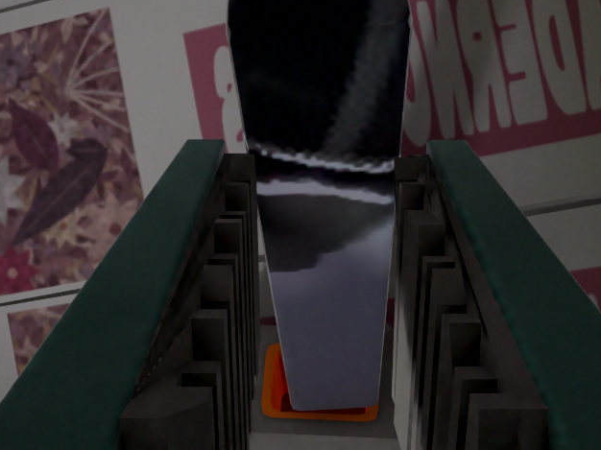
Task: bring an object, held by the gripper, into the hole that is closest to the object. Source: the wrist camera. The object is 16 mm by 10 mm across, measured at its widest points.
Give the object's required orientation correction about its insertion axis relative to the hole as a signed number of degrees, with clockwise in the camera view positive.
5°

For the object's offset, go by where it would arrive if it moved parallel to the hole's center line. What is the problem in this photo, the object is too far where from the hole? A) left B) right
B

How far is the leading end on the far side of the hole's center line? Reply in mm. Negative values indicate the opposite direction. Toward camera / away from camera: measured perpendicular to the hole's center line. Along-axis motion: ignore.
-1.9

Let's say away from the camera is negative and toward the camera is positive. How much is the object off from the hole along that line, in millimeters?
+1.9 mm

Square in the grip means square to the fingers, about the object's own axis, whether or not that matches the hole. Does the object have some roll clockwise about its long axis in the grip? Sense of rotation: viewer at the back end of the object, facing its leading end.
No

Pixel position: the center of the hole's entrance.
(320, 380)

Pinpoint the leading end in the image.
(333, 384)

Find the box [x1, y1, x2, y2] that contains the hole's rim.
[269, 348, 369, 415]

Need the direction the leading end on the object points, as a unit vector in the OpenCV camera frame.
[0.05, 0.60, 0.80]

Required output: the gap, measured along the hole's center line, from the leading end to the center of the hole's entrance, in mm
3.1 mm

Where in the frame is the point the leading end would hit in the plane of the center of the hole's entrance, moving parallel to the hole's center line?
(333, 390)

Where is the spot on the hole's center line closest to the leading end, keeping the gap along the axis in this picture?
(320, 374)

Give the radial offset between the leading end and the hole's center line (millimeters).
3.0 mm
